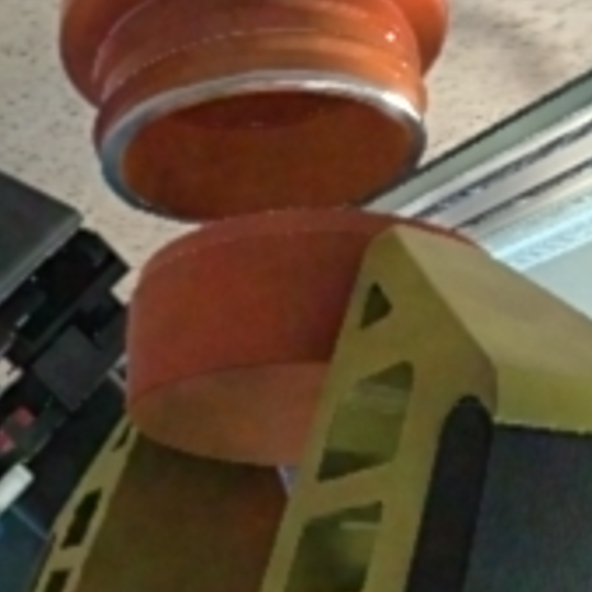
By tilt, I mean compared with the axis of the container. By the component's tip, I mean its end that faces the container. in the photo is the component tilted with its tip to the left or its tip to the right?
right
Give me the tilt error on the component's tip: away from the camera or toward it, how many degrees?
Away from the camera, 6°
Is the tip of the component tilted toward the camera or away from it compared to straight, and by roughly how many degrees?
Away from the camera, 6°
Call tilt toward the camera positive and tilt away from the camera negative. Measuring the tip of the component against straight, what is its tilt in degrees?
-6°
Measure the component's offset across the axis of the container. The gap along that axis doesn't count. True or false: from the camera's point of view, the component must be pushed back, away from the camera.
False
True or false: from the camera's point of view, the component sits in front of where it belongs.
False
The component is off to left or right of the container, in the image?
Right
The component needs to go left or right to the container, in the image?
Left
